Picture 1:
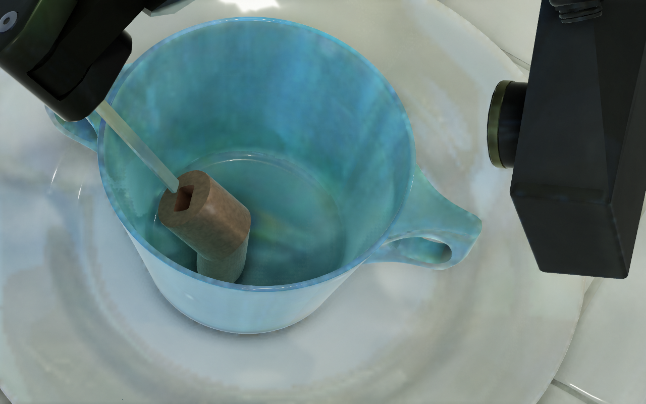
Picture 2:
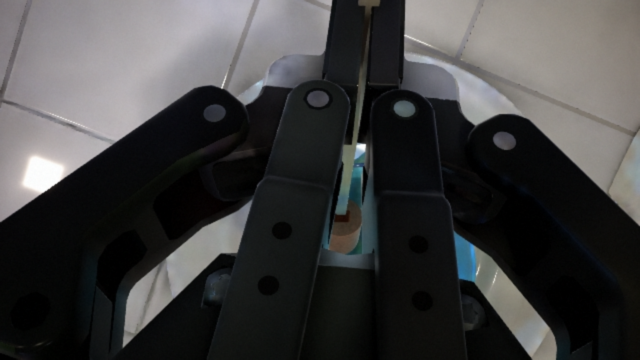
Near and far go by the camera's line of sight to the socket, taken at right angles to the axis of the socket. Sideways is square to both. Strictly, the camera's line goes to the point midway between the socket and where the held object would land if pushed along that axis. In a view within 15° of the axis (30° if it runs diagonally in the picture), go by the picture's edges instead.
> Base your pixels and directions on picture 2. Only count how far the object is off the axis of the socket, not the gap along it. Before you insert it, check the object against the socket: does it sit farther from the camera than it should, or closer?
Closer
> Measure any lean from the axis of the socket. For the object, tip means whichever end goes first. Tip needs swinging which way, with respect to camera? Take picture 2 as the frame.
Toward the camera.
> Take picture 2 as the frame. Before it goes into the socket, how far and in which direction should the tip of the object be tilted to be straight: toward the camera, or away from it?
9° toward the camera
